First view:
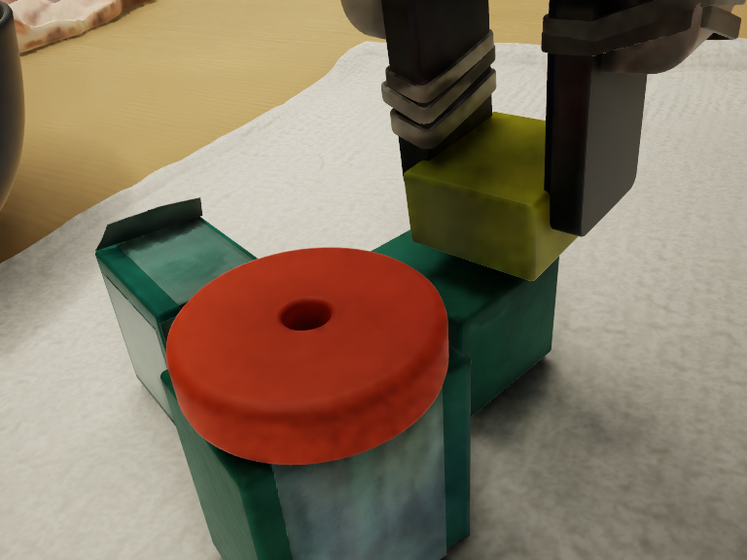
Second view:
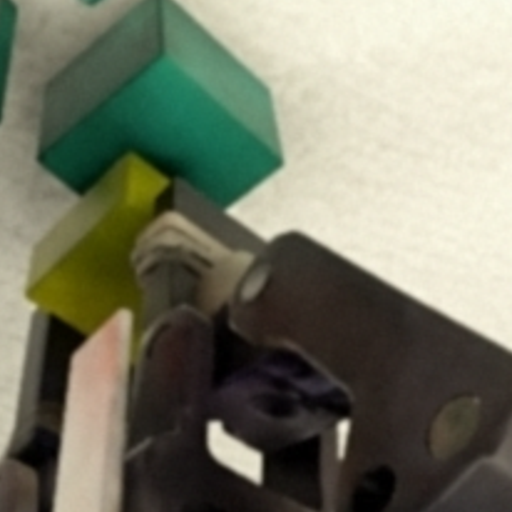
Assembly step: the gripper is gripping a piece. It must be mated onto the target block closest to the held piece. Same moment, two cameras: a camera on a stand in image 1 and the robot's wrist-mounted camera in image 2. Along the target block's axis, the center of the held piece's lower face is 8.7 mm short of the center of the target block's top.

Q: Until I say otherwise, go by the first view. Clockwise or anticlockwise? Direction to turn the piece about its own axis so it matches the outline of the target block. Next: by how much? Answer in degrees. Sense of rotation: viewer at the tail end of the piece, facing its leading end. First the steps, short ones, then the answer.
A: Across its leading end, its midline runs from (455, 207) to (576, 241)
Matched to the target block, that would run from (458, 204) to (572, 244)
So it's rolled about 5° anticlockwise
=> 5 degrees clockwise
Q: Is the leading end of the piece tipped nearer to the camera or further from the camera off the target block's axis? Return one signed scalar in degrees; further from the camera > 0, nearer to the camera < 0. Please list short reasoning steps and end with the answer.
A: If it were straight, the piece would be seen about 61° from end-on
It's seen about 58° from end-on
Its tail end leans 61 - 58 = 3° nearer to the camera, so its leading end points further from the camera
=> 3
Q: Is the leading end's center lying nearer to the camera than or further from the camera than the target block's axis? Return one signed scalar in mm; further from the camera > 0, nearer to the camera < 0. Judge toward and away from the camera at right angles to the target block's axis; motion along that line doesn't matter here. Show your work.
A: The first view: leading end at (512, 223), target block at (451, 258)
The second view: leading end at (145, 247), target block at (161, 164)
Let g be the gap along the axis, d the offset away from the first view's camera, and s the offset to the right in the first view
s ≈ 11.6 mm
In the first view it looks 6.4 mm out along the axis: 0.85 g + 0.52 d - 0.03 s = 6.4
In the second view it looks -3.5 mm across the axis (right is positive): 0.98 d - 0.18 s = -3.5
Solving: g = 8.8 mm, d = -1.4 mm
=> -1.4
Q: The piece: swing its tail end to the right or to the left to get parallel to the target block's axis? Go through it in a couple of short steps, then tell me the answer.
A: Leading end at (512, 223)
10 mm back along its center line: (510, 176)
If it were straight, that would be at (514, 175)
The difference has a component of 3.5 px to the left
At about 5.57 px/mm, that's 3.5 / 5.57 = 0.6 mm
Its tail end leans asin(0.6 / 10) = 3° that way, so its leading end points to the right
=> right
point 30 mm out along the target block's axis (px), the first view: (450, 114)
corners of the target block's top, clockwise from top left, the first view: (342, 264), (445, 207), (562, 251), (459, 323)
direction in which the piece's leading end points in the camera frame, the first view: [0.14, 0.80, 0.58]
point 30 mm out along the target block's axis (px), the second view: (167, 276)
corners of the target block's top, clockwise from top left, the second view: (32, 161), (163, 52), (288, 165), (160, 264)
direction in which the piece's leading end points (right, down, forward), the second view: [-0.08, -0.35, 0.93]
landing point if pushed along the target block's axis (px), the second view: (144, 217)
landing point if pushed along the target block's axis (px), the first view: (510, 262)
